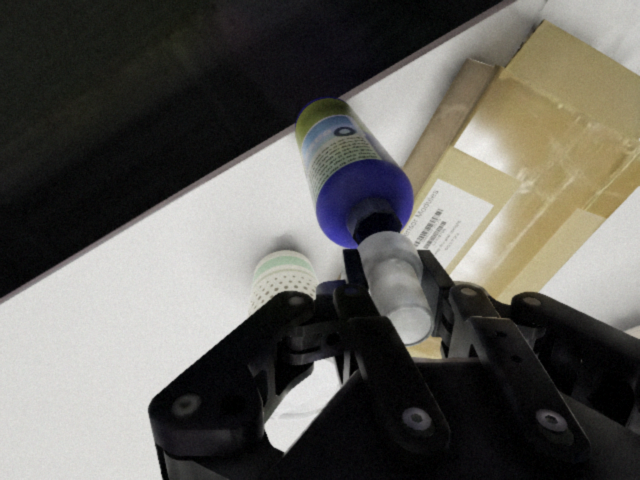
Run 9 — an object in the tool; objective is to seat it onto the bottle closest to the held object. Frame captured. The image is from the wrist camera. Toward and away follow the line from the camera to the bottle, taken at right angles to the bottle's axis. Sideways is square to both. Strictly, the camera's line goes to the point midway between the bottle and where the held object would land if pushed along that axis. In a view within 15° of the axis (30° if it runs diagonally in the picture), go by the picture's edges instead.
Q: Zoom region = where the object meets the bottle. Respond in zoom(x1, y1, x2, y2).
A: zoom(240, 150, 470, 380)
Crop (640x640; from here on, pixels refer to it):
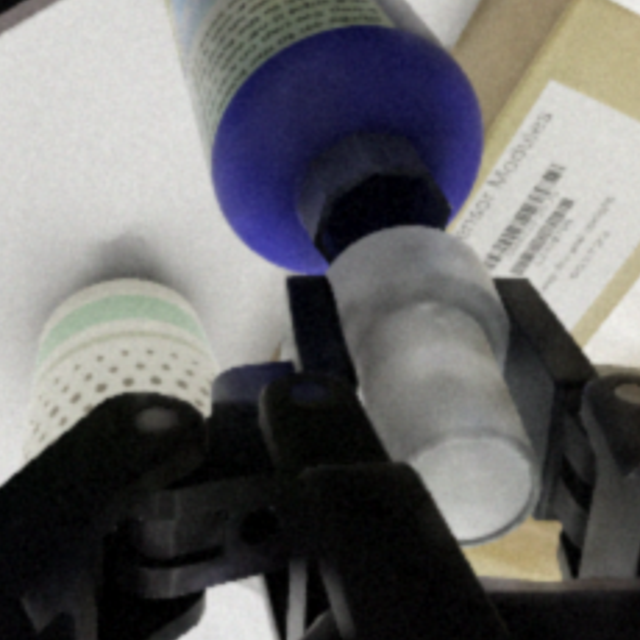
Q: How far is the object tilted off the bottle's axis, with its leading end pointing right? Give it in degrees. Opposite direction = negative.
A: 4
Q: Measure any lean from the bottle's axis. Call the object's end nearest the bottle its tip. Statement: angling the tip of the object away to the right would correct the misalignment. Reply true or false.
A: false
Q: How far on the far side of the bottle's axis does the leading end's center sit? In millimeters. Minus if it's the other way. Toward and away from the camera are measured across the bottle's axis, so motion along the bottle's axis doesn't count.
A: 10
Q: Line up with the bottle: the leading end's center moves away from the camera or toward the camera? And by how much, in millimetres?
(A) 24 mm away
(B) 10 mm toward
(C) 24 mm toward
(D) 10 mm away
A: B
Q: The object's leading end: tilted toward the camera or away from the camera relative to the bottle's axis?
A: Away
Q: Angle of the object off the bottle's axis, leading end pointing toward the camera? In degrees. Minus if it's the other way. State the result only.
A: -9
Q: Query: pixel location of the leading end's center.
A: [403, 304]
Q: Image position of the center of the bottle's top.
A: [383, 226]
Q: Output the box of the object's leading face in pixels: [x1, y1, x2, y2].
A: [315, 224, 492, 378]
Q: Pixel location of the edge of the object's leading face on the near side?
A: [368, 233]
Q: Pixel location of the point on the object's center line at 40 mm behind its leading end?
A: [457, 463]
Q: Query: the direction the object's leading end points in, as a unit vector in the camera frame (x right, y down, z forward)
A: [-0.02, -0.46, 0.89]
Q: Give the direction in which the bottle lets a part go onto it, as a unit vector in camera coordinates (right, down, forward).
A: [-0.15, -0.55, 0.82]
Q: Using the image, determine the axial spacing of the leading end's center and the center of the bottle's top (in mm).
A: 9 mm
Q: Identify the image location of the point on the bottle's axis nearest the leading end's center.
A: [398, 255]
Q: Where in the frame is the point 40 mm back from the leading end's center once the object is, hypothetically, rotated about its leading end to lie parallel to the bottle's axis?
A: [492, 485]
